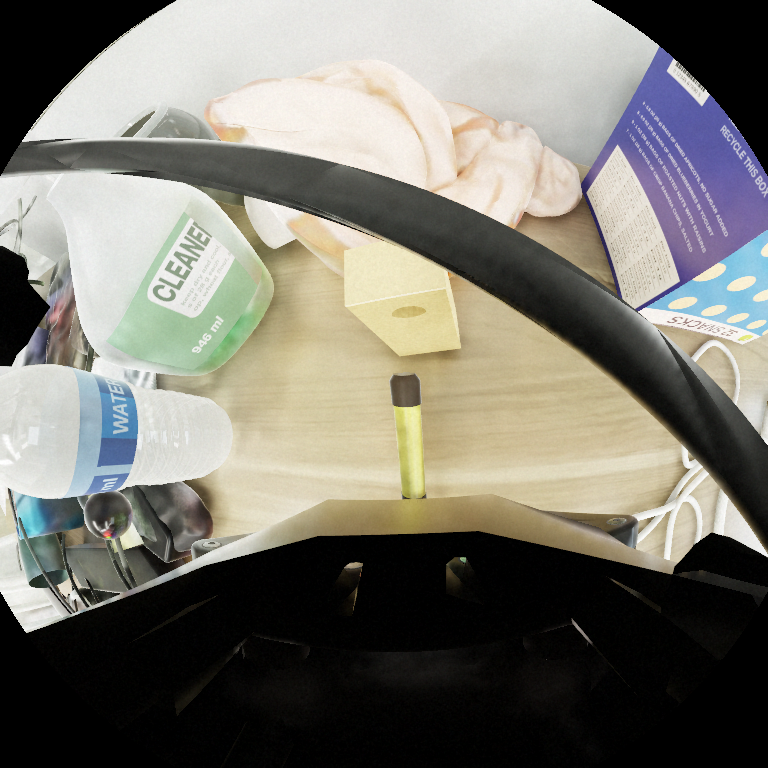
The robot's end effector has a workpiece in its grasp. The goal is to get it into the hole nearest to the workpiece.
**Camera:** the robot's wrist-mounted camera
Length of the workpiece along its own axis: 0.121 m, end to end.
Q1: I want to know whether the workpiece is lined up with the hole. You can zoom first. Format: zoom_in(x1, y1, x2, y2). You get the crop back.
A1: zoom_in(260, 240, 540, 520)
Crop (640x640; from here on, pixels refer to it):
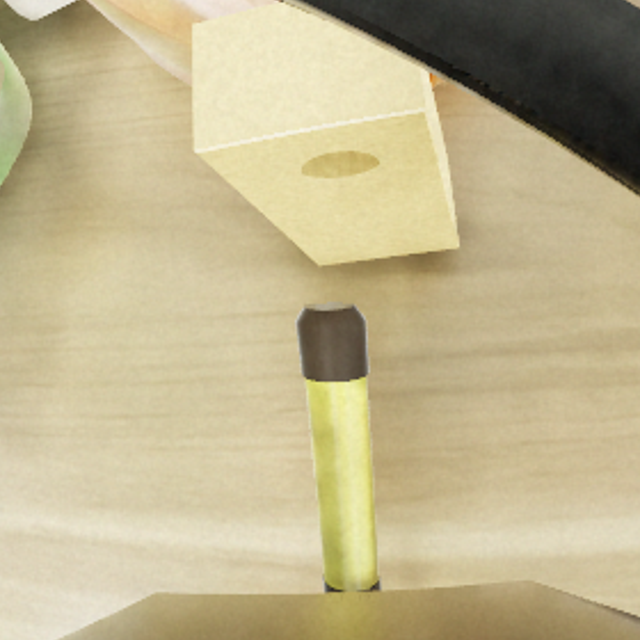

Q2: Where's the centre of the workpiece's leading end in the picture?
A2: (328, 306)

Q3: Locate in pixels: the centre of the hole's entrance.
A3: (339, 165)

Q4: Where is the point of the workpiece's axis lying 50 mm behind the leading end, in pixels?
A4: (336, 538)

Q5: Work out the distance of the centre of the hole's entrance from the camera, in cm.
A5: 13.7 cm

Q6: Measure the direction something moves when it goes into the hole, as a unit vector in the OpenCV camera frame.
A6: [-0.06, -0.98, 0.18]

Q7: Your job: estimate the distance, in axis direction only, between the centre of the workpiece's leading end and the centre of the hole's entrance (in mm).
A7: 28 mm

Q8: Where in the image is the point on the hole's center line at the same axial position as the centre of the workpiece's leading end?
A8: (350, 301)

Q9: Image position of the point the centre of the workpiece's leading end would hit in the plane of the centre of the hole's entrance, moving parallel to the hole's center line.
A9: (318, 172)

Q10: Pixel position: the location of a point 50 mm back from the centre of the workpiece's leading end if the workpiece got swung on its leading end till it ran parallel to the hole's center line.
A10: (345, 570)

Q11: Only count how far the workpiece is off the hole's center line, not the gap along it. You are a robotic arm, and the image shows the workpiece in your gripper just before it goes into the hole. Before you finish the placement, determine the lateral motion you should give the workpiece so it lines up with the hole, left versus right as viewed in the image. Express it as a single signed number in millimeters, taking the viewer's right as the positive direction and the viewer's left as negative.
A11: +4 mm

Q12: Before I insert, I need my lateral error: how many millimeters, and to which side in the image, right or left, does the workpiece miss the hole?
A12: 4 mm, left

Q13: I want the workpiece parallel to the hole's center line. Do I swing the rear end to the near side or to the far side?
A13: Near side

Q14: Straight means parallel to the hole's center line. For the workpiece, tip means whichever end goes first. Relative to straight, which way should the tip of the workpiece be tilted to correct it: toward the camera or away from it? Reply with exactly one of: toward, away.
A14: away
